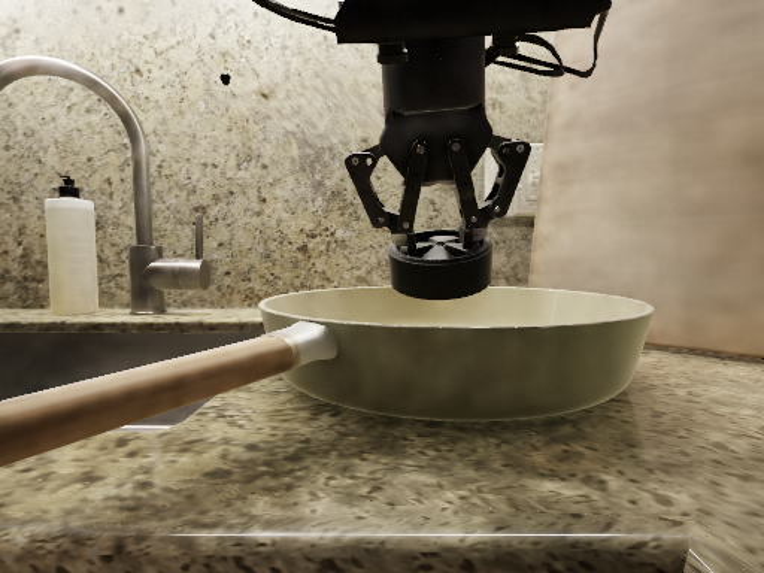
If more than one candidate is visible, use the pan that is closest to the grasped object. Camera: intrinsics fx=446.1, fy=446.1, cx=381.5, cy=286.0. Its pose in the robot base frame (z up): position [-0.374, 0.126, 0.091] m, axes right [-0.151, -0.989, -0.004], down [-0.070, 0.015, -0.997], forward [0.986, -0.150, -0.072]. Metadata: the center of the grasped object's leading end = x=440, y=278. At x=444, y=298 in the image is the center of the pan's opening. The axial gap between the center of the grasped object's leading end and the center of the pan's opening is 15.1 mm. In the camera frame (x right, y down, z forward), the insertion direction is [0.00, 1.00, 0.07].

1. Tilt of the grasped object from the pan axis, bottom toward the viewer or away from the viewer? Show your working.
If it were straight, the grasped object would be seen about 87° from end-on
It's seen about 67° from end-on
Its back end leans 87 - 67 = 20° toward the viewer, so its bottom points away from the viewer
=> away

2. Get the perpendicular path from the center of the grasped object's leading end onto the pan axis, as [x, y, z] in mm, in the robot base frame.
[-18.1, 1.6, 0.0]

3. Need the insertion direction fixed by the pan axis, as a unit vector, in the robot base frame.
[0.00, 0.00, -1.00]

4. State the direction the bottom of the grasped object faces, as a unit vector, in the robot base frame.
[0.33, -0.13, -0.94]
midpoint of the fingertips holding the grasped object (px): x=440, y=275
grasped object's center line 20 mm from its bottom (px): x=439, y=255
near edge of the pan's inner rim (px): x=445, y=325
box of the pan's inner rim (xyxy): [264, 285, 647, 325]
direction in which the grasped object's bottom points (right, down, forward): [0.08, 0.91, 0.41]
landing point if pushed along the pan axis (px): x=440, y=295
